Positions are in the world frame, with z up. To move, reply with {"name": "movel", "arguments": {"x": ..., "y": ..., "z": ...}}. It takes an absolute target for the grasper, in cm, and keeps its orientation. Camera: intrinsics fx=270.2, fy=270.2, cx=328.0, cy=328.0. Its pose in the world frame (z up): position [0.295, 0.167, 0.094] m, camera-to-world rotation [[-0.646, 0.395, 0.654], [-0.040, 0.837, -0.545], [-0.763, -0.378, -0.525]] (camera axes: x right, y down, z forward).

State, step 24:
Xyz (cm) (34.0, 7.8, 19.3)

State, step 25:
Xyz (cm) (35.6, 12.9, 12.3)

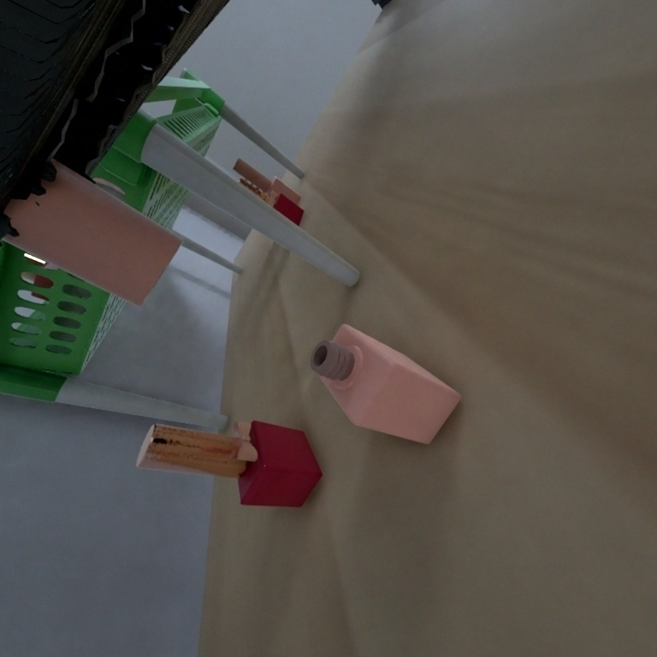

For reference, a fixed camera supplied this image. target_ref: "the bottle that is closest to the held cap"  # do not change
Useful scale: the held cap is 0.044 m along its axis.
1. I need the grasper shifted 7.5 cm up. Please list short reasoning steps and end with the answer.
Now at (35.6, 12.9, 12.3)
Move by (0.0, 0.0, 7.5)
x: 35.6 + 0.0 = 35.6
y: 12.9 + 0.0 = 12.9
z: 12.3 + 7.5 = 19.8
Answer: {"name": "movel", "arguments": {"x": 35.6, "y": 12.9, "z": 19.8}}
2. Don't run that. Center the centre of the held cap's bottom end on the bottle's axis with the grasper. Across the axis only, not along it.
{"name": "movel", "arguments": {"x": 35.8, "y": 13.2, "z": 12.3}}
